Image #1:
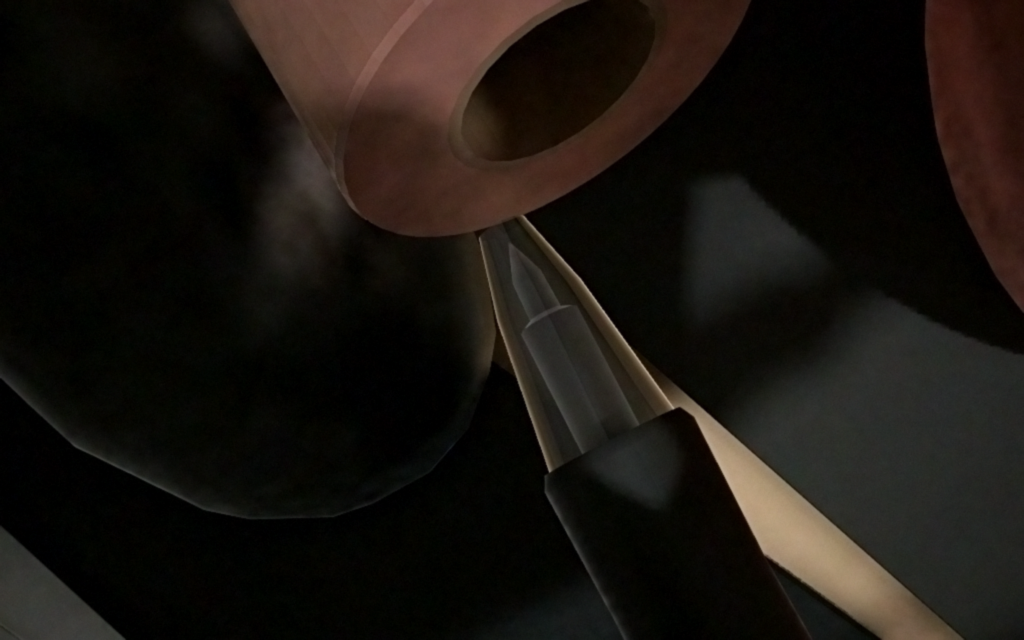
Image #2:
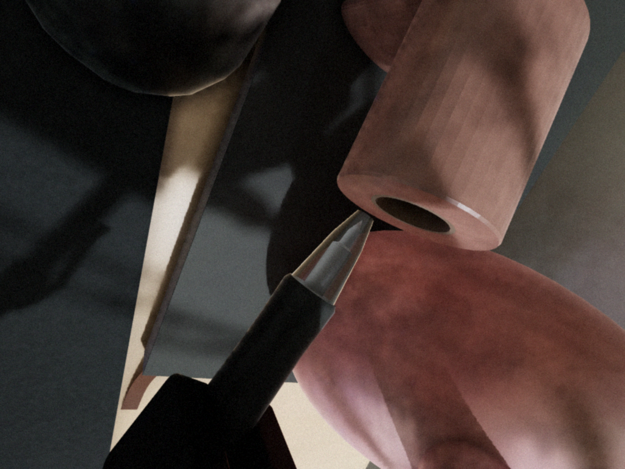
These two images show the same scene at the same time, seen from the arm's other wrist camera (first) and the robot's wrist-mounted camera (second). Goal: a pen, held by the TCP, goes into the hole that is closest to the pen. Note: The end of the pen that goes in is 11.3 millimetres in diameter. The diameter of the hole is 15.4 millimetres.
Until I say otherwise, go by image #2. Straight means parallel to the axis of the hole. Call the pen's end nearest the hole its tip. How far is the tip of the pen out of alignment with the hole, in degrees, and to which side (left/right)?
10 degrees, right
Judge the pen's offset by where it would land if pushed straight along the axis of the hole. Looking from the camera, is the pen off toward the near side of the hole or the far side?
Near side
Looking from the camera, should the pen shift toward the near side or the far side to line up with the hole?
Far side
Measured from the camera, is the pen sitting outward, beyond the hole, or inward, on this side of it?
Inward
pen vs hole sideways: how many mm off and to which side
8 mm, left
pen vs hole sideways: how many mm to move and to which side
8 mm, right
